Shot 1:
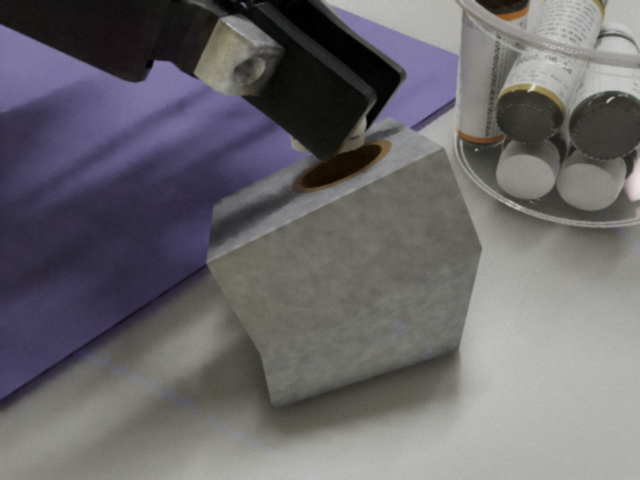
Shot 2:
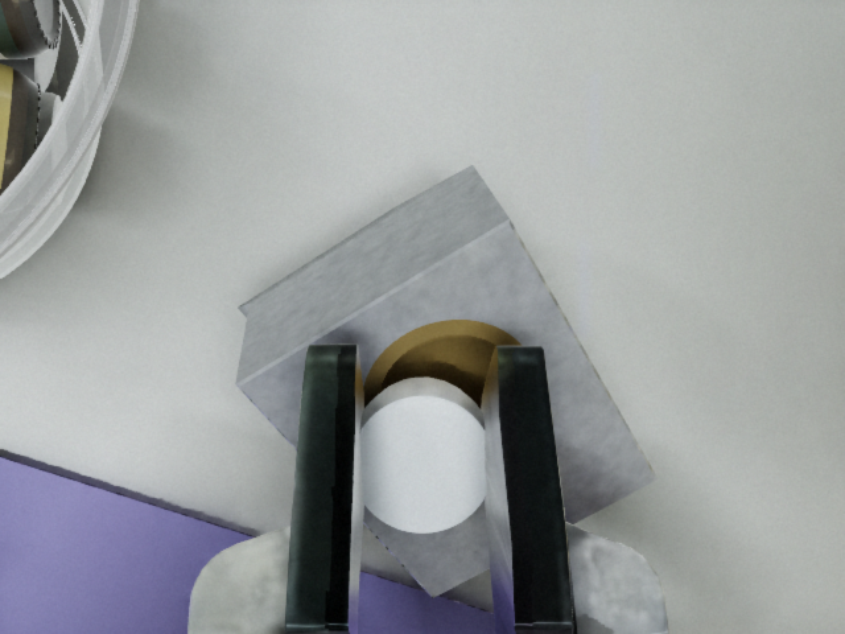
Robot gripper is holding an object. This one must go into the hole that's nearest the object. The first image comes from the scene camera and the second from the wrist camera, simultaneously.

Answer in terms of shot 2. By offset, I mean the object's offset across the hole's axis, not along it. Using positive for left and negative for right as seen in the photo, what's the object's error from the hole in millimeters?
+6.3 mm
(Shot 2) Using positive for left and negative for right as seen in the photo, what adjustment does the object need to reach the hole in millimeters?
-6.3 mm
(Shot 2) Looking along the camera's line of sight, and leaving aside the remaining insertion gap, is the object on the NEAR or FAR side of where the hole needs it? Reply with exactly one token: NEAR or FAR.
FAR
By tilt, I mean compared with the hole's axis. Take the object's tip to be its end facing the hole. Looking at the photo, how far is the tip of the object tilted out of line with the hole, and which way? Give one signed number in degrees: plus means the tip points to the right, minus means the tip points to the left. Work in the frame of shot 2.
2°
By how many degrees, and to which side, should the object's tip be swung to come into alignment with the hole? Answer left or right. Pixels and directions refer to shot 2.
2 degrees, left
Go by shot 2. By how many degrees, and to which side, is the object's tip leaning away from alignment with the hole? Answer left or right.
2 degrees, right
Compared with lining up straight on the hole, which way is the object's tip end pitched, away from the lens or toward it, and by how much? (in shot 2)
Away from the lens, 21°
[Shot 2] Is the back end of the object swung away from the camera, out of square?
No
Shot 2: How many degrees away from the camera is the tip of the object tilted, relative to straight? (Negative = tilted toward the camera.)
21°
